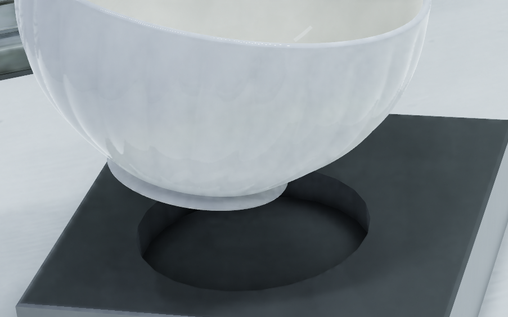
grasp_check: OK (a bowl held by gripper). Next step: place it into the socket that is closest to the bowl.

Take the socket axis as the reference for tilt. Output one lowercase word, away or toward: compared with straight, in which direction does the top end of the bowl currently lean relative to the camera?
away

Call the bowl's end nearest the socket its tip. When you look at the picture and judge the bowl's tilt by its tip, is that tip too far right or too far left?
The tip is too far left.

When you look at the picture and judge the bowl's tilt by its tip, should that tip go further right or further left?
The tip should go further right.

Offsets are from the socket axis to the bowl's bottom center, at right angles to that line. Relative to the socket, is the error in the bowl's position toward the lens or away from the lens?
Away from the lens

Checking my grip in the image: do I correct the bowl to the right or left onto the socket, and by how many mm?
Right, 14.7 mm

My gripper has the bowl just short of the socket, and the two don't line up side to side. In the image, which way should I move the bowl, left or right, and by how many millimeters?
Right, 14.7 mm
